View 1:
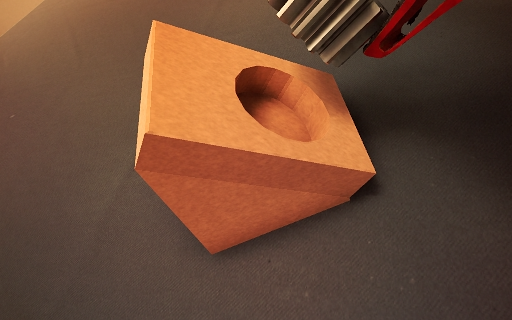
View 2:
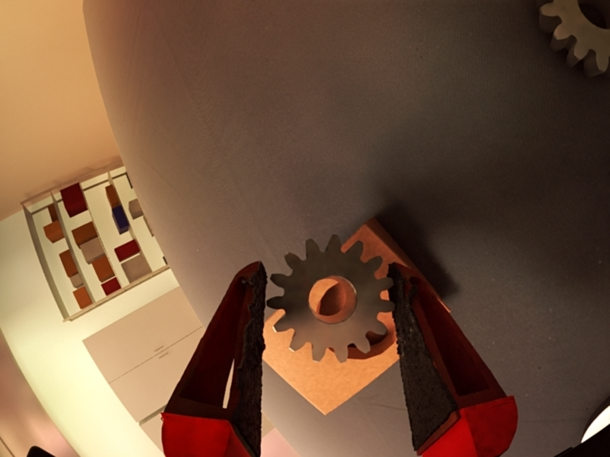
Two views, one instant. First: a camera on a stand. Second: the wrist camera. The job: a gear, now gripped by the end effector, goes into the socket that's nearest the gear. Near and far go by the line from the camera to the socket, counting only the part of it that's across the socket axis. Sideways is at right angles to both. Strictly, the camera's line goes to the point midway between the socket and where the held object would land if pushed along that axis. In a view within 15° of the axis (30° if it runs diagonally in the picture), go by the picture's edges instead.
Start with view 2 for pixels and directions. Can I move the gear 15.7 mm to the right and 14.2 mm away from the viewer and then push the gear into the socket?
Not yet. Swing the gear's rear end 8° to the left and 14° away from the viewer, pivoting on its leading end. Then make that move, and slide it straight in.
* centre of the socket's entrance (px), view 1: (284, 101)
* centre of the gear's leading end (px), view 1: (304, 28)
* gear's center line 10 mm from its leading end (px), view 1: (323, 8)
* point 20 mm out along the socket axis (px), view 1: (309, 61)
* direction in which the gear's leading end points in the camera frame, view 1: [-0.63, 0.56, 0.54]
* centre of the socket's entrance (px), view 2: (359, 320)
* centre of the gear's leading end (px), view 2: (327, 297)
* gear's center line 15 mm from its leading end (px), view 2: (330, 298)
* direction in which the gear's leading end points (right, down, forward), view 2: [0.01, 0.21, 0.98]
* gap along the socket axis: 21.7 mm
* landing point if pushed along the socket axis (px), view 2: (332, 286)
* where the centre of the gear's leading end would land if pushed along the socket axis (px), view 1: (280, 70)
